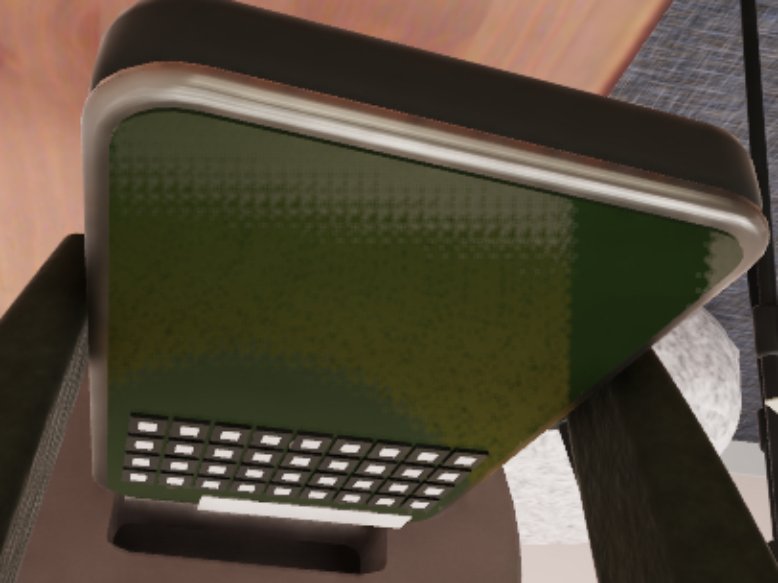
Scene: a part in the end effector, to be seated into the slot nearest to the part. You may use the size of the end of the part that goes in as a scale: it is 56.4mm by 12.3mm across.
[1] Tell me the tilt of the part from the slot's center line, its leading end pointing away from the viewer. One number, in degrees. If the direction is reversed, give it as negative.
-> +1

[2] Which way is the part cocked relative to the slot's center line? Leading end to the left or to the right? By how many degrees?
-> 1 degree left

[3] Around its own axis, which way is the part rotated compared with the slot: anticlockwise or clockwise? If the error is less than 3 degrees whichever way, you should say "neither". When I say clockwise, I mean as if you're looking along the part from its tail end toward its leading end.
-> neither

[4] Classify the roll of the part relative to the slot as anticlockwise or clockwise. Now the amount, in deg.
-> 1 degree anticlockwise

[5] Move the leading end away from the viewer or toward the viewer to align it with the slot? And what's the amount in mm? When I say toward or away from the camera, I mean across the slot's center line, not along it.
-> 6.5 mm away

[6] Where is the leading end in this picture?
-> [272, 481]

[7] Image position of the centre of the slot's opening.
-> [251, 528]

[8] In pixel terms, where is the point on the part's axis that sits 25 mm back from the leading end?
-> [297, 429]

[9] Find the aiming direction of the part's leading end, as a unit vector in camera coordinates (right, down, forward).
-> [-0.22, 0.59, 0.78]

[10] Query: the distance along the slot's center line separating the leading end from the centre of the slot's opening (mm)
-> 50.3

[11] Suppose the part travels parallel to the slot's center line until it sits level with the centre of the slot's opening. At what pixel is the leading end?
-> [241, 561]
